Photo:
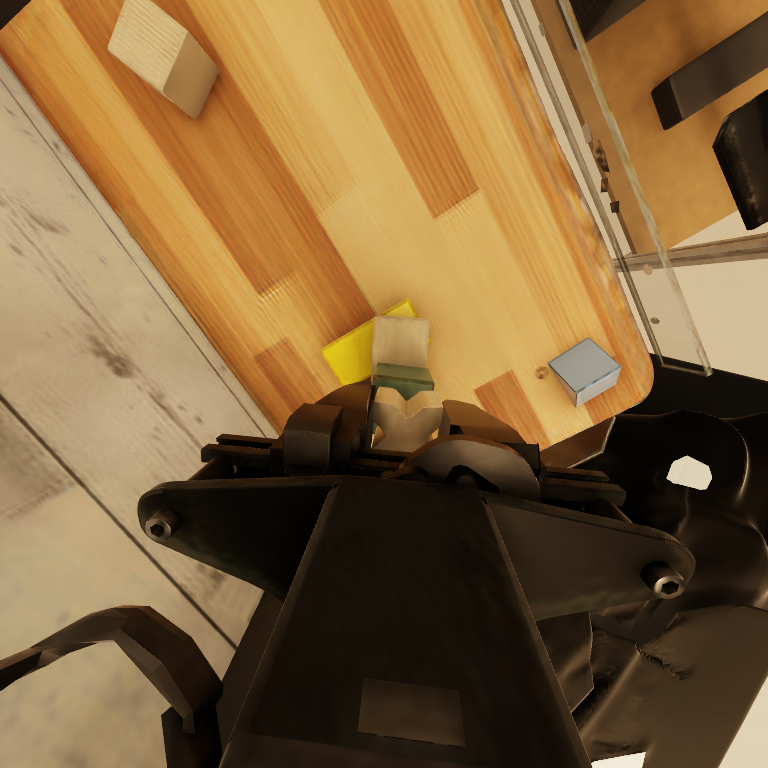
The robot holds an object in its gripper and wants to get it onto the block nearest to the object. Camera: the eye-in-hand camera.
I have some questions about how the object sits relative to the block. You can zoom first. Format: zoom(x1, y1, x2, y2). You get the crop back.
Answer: zoom(350, 340, 480, 470)
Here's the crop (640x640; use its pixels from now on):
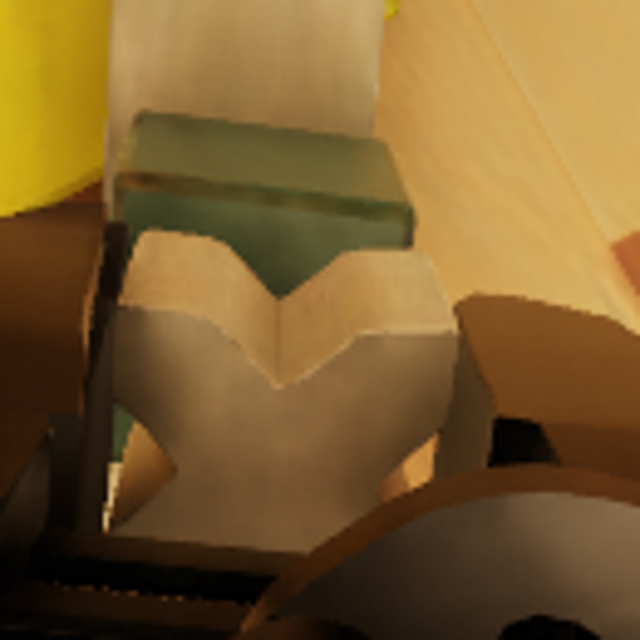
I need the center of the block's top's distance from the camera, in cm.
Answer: 15.2 cm
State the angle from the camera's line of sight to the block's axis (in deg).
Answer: 20
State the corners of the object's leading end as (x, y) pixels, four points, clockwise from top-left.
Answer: (139, 223), (430, 250), (398, 526), (118, 499)
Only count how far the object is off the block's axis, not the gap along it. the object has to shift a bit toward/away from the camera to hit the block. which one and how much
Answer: away, 2 mm
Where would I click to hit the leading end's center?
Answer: (271, 377)
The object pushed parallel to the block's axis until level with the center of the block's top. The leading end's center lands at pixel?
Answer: (269, 318)
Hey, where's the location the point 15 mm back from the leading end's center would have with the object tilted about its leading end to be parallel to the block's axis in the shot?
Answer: (272, 449)
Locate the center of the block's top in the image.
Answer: (245, 340)
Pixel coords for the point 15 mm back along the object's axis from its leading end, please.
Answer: (271, 437)
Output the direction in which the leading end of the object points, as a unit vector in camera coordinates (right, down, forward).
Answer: [0.06, -0.21, 0.98]
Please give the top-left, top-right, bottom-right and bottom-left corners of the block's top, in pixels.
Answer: (112, 170), (422, 209), (372, 502), (79, 463)
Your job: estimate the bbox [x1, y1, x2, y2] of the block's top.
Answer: [79, 170, 422, 502]
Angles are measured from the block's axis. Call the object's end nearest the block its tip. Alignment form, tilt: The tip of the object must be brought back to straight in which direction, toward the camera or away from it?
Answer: The tip must be brought back 4° toward the camera.
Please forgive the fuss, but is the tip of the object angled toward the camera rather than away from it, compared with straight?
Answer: No
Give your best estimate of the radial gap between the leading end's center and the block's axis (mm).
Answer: 3
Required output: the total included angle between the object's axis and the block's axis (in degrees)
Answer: 4
